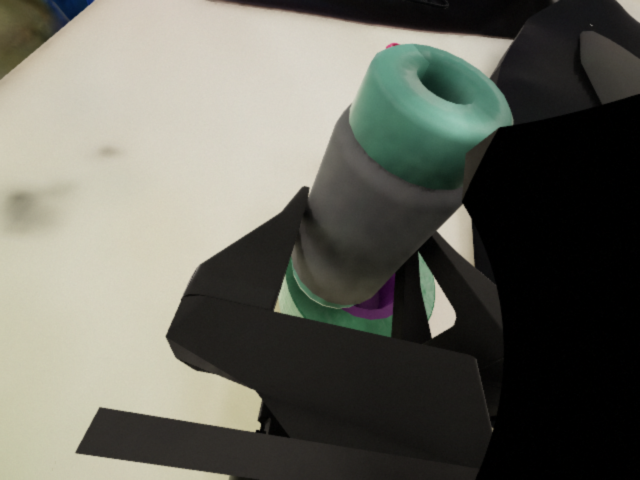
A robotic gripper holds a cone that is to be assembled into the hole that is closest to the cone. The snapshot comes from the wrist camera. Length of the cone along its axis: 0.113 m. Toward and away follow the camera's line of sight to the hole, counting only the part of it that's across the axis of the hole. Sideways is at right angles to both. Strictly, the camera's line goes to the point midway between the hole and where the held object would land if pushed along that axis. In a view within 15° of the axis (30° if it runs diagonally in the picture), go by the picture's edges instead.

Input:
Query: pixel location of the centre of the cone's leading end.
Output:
(332, 267)
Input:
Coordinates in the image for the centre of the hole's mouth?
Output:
(363, 269)
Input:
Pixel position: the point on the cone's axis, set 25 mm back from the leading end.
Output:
(345, 247)
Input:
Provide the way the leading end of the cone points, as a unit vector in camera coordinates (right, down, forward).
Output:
[-0.21, 0.49, 0.84]
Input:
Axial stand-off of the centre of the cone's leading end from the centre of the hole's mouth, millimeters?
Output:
14.5 mm
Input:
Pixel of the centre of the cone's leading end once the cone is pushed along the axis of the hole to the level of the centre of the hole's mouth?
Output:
(327, 277)
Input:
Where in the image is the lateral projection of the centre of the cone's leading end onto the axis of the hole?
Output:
(371, 259)
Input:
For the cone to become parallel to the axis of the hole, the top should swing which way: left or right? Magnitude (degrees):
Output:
1 degree left
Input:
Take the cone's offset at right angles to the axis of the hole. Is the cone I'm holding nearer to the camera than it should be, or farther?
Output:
It's nearer than it should be.
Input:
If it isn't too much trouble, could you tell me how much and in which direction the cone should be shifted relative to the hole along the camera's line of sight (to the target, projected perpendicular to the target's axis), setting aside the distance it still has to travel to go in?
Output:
20.2 mm away from the camera
